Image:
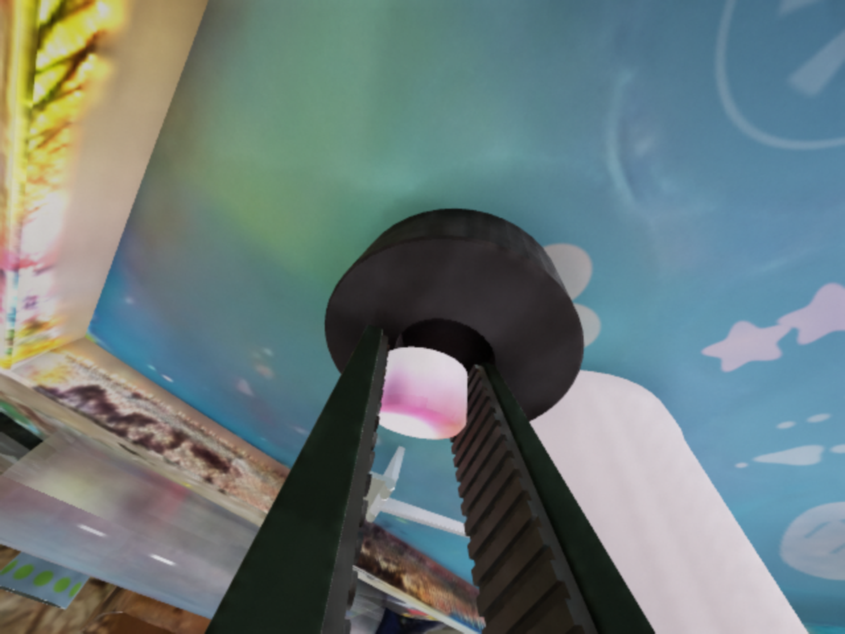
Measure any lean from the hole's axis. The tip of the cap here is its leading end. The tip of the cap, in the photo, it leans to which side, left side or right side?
left
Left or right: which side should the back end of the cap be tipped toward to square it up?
Left
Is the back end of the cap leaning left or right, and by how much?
Right, 4°
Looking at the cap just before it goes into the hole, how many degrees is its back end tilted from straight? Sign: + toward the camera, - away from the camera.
-15°
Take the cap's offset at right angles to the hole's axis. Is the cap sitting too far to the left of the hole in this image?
Yes
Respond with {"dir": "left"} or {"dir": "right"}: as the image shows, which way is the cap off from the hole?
{"dir": "left"}
